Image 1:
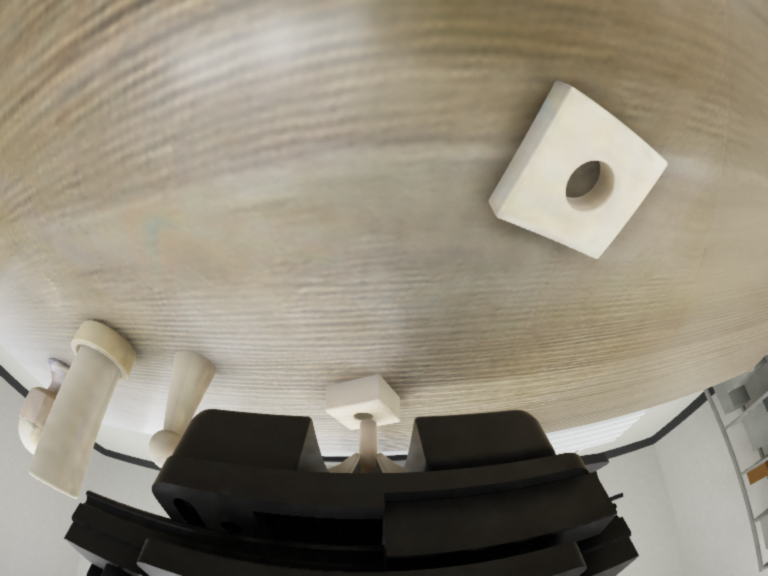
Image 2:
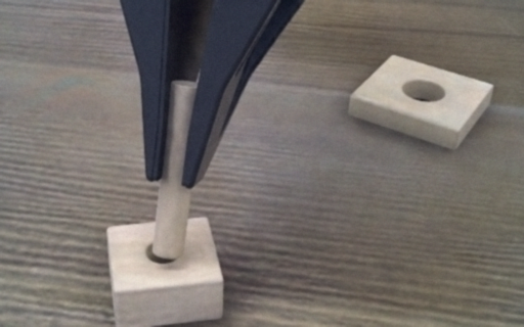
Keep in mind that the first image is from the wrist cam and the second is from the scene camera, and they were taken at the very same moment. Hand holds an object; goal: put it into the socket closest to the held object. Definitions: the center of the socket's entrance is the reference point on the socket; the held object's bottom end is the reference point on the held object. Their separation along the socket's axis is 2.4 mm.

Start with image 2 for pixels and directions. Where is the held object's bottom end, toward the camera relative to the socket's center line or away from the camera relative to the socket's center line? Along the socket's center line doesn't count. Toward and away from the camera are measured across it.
Toward
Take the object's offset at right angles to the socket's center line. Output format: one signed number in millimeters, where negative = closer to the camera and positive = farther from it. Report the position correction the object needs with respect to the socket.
4.1
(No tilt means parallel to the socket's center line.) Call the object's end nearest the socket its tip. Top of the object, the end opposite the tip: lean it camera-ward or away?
Camera-ward
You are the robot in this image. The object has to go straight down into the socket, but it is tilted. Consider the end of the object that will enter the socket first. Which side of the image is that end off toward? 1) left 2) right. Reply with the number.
1
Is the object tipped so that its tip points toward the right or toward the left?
Its tip points toward the left.
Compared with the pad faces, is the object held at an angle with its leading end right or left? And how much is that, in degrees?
0 degrees
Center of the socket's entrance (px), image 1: (363, 417)
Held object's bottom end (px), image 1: (368, 424)
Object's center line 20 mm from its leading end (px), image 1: (367, 453)
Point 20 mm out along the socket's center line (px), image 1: (362, 453)
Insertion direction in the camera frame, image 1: [-0.01, -0.69, 0.72]
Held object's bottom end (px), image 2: (167, 253)
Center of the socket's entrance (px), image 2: (163, 250)
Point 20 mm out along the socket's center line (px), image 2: (162, 195)
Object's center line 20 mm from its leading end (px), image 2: (175, 186)
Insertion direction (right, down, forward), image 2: [-0.05, 0.81, 0.58]
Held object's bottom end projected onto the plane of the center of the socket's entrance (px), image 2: (167, 260)
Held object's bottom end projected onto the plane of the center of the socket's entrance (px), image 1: (368, 419)
